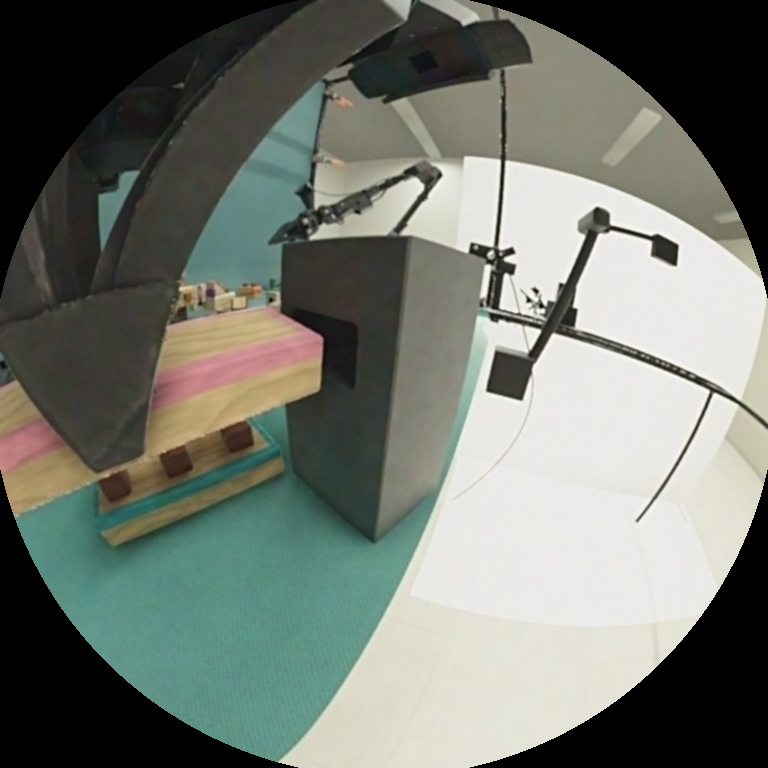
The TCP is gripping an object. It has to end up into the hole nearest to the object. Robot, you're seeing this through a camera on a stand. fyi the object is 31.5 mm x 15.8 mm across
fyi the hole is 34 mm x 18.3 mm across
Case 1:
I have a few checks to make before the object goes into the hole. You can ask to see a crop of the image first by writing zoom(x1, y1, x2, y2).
zoom(130, 250, 400, 520)
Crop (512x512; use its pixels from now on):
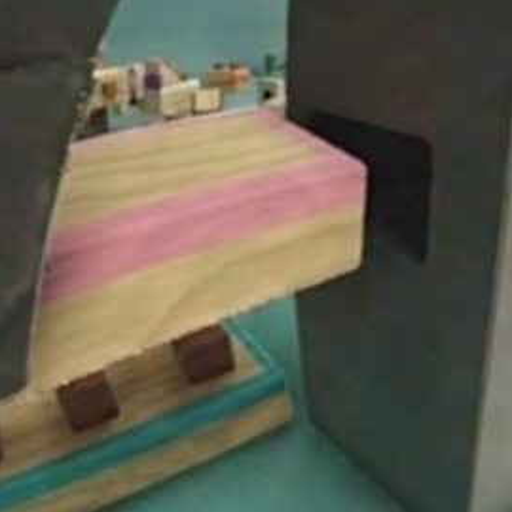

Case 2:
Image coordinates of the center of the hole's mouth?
[357, 177]

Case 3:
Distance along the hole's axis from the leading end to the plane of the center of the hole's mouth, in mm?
8.3 mm

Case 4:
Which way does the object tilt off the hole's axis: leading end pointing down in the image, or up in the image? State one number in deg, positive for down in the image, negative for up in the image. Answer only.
-2

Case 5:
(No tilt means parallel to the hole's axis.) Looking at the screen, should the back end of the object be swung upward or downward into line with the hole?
upward

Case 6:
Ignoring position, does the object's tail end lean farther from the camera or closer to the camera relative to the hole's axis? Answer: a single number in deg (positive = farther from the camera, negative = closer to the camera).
0

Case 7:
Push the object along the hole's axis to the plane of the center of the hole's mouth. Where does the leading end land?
[350, 169]

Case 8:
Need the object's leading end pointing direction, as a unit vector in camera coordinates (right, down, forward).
[0.65, -0.29, 0.70]

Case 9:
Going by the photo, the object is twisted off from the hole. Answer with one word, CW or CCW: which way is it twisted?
CW

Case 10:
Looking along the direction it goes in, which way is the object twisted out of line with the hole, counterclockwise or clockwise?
It's twisted 7° clockwise out of line.

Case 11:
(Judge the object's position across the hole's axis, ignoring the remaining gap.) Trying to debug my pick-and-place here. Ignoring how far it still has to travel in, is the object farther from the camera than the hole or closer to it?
Farther

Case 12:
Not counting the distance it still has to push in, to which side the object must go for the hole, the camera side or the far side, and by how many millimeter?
To the camera side, 1.6 mm.

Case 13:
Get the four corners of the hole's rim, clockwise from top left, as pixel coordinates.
[304, 106], [434, 141], [426, 267], [305, 203]

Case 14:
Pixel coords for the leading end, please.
[305, 177]
